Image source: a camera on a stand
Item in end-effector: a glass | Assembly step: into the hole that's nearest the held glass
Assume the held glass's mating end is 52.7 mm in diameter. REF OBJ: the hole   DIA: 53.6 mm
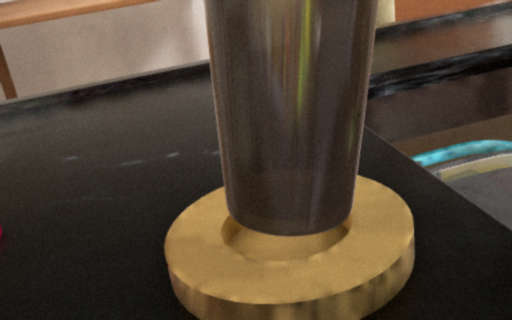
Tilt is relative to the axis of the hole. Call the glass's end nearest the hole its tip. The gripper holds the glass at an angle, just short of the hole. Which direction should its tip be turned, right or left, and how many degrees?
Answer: Right, 7 degrees
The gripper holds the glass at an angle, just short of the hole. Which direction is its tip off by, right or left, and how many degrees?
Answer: Left, 7 degrees
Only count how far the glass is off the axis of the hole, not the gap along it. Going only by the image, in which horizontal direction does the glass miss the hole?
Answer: Rightward
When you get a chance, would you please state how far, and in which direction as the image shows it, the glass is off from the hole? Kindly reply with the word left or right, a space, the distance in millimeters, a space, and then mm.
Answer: right 2 mm
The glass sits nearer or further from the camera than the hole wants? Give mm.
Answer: Further, 5 mm.
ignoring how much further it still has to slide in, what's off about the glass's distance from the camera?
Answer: it's too far
